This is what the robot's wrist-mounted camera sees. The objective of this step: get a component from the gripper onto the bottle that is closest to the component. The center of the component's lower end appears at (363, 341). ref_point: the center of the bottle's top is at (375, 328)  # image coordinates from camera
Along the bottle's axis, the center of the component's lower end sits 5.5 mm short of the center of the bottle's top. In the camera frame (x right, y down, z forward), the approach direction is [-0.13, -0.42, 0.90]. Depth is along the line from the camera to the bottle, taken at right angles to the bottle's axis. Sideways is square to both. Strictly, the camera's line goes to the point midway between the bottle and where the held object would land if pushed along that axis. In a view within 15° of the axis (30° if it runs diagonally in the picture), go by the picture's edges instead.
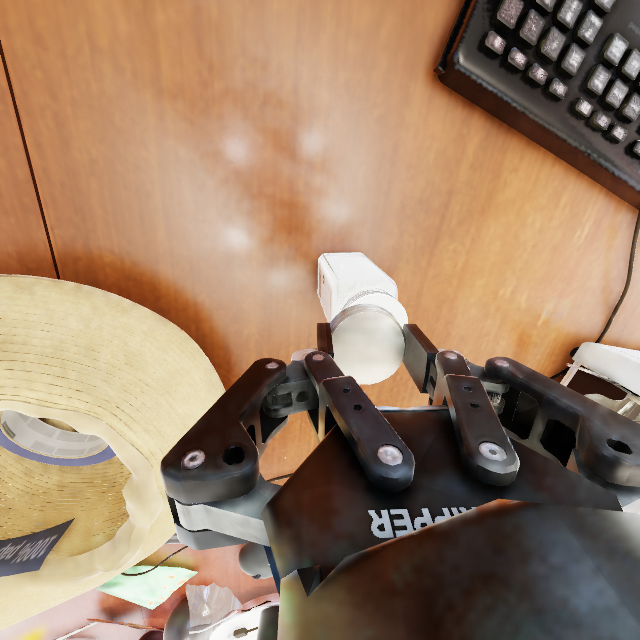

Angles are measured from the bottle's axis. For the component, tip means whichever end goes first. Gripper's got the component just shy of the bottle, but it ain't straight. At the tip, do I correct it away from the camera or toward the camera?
Toward
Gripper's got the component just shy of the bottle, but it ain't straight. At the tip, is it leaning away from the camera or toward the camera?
Away
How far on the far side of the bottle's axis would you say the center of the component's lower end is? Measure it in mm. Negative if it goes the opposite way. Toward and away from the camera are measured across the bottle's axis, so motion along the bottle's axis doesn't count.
0
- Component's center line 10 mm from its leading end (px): (366, 347)
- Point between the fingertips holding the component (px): (363, 338)
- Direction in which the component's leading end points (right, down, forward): [-0.04, -0.25, 0.97]
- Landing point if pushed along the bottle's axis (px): (360, 337)
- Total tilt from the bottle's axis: 12°
